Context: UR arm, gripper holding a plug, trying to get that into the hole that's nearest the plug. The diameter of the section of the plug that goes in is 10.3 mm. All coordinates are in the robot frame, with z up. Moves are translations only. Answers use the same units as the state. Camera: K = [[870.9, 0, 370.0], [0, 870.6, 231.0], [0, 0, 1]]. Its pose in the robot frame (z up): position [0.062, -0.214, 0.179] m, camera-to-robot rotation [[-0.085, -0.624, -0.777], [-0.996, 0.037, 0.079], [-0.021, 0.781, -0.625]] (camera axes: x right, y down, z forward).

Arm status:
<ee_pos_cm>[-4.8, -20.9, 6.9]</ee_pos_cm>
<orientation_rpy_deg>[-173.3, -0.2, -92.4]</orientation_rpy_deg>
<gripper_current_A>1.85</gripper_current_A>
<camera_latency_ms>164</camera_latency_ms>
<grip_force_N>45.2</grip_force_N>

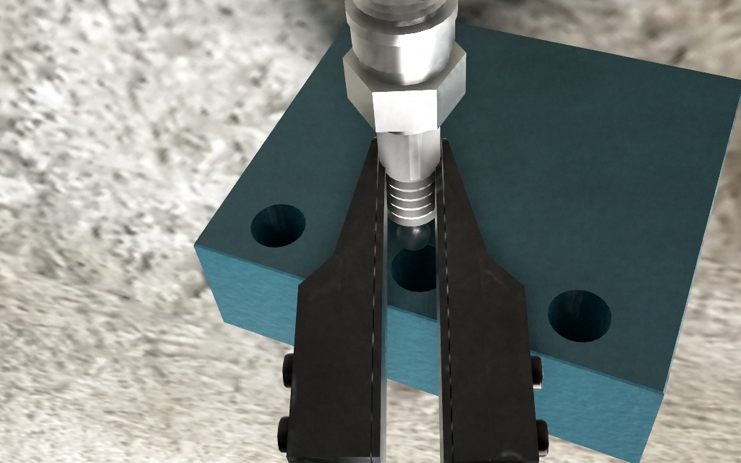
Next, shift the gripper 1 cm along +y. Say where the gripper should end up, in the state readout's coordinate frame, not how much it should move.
[-4.8, -19.9, 6.9]

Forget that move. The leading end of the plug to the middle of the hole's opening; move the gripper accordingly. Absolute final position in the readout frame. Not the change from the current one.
[-5.1, -21.0, 7.4]

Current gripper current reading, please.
1.85 A
